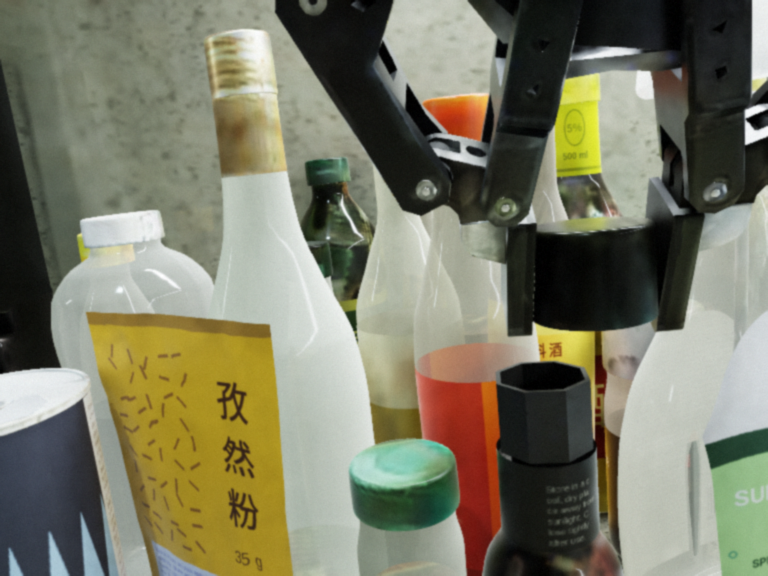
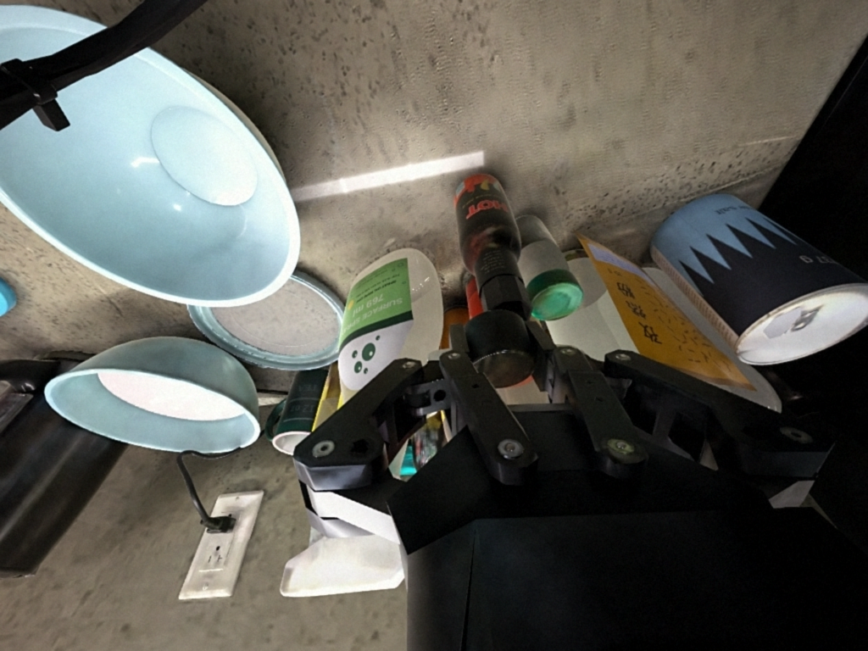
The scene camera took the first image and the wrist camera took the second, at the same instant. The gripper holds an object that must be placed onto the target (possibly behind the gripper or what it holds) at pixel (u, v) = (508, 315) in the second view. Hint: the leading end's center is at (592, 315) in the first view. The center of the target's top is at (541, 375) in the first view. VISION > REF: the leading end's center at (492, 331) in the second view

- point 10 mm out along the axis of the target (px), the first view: (539, 343)
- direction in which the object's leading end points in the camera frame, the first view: [0.11, 0.98, 0.18]
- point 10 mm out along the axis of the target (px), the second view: (512, 328)
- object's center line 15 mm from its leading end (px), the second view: (497, 354)
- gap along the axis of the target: 20.1 mm
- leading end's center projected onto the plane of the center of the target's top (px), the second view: (486, 306)
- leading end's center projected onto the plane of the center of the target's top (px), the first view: (595, 383)
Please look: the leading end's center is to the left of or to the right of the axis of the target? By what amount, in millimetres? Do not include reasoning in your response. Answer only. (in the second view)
10.9 mm left
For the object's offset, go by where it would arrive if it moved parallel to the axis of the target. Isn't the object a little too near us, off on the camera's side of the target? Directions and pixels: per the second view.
Yes
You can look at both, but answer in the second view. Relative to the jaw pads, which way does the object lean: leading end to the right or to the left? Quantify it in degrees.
1 deg left
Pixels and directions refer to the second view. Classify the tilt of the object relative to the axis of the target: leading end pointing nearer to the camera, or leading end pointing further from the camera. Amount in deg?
0 deg
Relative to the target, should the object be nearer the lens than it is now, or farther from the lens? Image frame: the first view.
Farther
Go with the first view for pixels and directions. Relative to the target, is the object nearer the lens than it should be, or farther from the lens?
Nearer
